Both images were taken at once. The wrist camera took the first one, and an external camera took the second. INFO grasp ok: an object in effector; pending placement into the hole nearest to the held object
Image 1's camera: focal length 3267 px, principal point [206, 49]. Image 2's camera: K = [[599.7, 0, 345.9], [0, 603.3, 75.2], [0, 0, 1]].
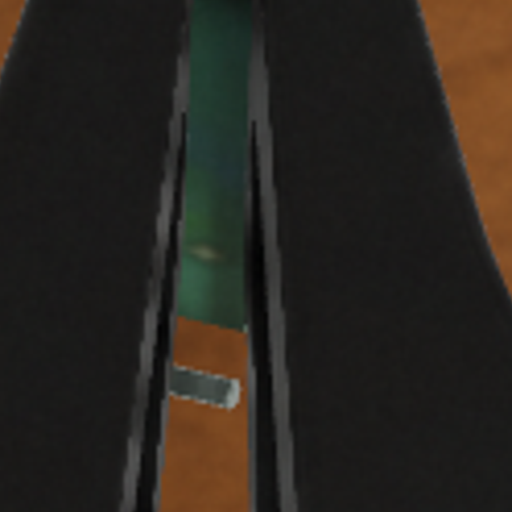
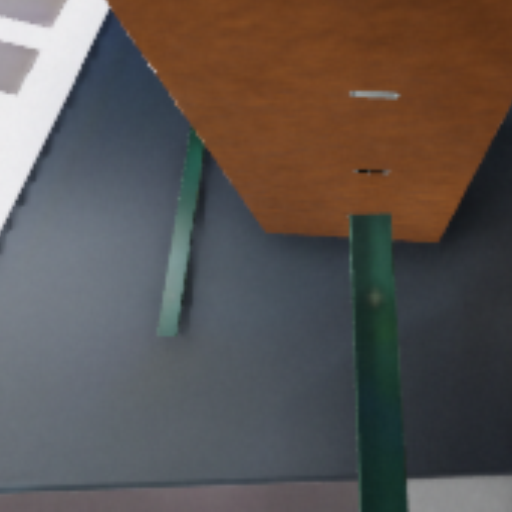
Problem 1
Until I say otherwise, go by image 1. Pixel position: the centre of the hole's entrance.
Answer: [188, 383]
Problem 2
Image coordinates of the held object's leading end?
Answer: [207, 315]
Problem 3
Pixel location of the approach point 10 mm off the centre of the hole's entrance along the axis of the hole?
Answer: [201, 341]
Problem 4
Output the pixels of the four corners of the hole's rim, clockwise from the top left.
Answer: [145, 360], [236, 381], [230, 407], [140, 385]
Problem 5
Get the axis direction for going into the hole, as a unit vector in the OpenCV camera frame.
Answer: [-0.08, 0.34, 0.94]
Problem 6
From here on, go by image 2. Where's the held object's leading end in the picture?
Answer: [369, 214]
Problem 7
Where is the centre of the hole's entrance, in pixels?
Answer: [374, 94]
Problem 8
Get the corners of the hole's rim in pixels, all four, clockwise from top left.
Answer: [352, 91], [396, 93], [396, 98], [353, 96]
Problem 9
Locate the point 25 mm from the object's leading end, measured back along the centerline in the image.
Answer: [381, 450]
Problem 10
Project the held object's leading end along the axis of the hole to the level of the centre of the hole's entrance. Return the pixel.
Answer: [375, 94]
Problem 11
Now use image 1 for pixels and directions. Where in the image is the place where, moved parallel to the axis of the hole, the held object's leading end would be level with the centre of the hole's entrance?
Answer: [186, 385]
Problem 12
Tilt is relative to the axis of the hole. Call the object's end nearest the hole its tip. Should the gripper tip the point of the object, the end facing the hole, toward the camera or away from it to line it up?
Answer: Away from it
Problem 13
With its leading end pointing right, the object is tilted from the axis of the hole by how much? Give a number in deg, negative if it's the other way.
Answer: 6
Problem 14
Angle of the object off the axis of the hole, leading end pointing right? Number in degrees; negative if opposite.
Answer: 6
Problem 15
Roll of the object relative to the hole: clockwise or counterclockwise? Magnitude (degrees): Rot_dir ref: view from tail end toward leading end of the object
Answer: clockwise, 3°
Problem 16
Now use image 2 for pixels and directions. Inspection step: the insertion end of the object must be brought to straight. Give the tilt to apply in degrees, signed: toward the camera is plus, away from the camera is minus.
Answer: -7°
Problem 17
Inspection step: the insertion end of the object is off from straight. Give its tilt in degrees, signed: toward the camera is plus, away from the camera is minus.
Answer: 7°
